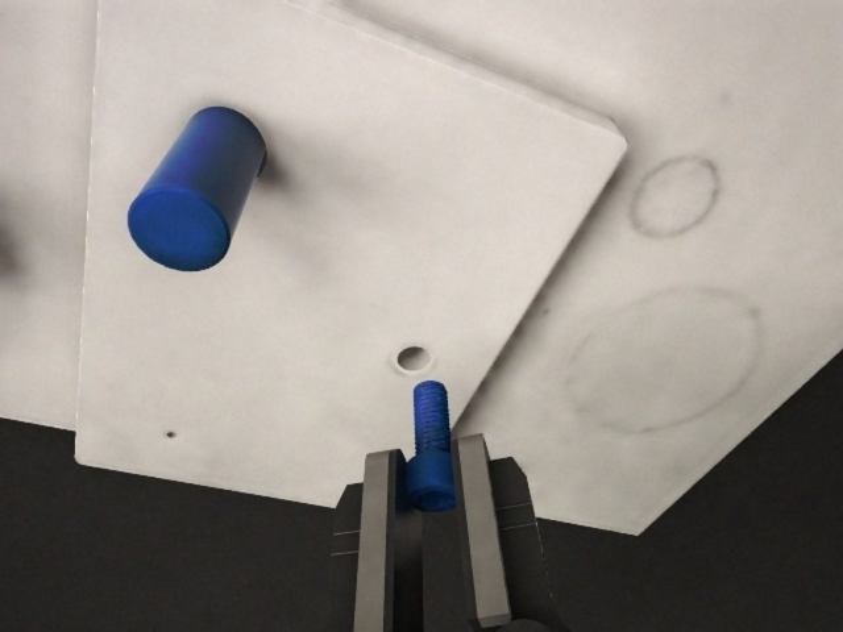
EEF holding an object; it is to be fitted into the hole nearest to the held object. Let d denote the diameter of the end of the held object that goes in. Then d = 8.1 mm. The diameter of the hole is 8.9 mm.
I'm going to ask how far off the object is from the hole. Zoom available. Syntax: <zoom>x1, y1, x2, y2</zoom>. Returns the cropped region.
<zoom>240, 180, 570, 510</zoom>
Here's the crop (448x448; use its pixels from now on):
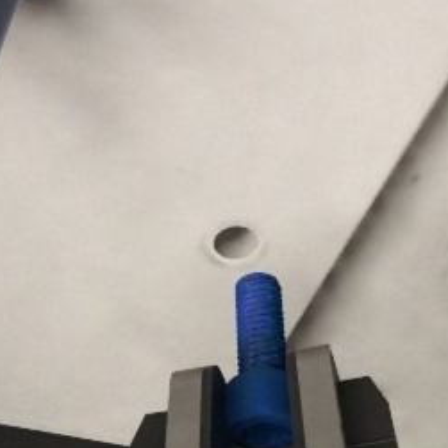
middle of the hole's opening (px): (236, 243)
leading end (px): (258, 286)
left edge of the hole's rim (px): (214, 245)
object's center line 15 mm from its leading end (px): (262, 360)
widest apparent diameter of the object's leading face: 46 px
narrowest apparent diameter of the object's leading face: 27 px
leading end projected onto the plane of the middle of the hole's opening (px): (251, 212)
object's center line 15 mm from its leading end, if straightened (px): (263, 352)
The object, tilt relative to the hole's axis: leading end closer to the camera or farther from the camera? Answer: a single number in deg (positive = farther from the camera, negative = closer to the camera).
-8
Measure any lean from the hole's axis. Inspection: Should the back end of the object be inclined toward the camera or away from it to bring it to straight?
The back end should be inclined 8° toward the camera.
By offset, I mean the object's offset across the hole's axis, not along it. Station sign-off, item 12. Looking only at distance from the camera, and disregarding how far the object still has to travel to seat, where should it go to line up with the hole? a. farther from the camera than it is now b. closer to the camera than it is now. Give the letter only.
a
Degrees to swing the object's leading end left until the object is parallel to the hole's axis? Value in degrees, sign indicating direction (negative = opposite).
1
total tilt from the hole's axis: 8°
